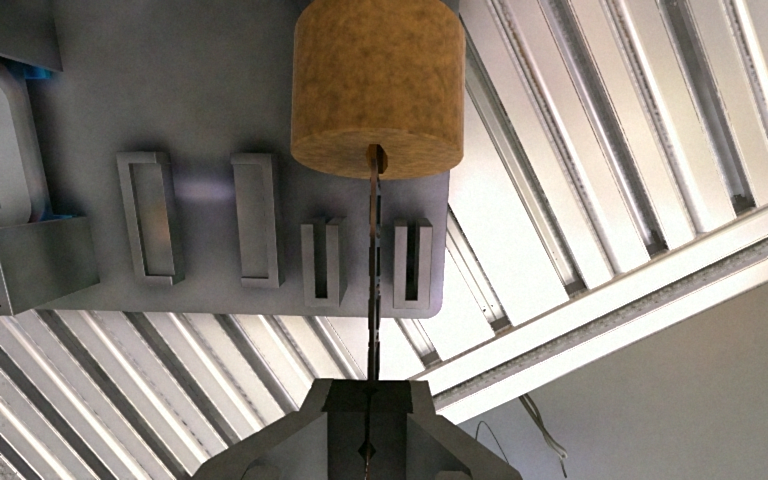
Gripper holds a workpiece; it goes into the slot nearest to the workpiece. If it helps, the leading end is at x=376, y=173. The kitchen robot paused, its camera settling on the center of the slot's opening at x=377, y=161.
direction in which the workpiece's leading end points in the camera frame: [0.01, -1.00, 0.05]
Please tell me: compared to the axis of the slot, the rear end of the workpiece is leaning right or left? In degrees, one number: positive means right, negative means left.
1
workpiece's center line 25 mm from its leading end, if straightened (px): x=374, y=254
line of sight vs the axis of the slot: 74°
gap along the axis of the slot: 4.5 mm
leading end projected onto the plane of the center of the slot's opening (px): x=376, y=159
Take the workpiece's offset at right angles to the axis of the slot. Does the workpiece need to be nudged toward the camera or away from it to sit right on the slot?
Away from it
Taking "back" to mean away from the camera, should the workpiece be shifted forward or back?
back
